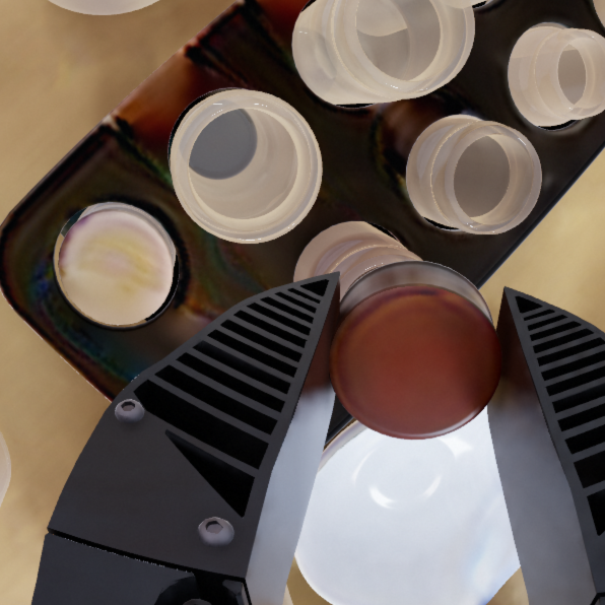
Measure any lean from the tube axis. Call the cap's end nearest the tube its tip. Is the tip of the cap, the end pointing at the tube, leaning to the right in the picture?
Yes
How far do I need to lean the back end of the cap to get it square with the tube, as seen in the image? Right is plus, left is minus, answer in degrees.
19°
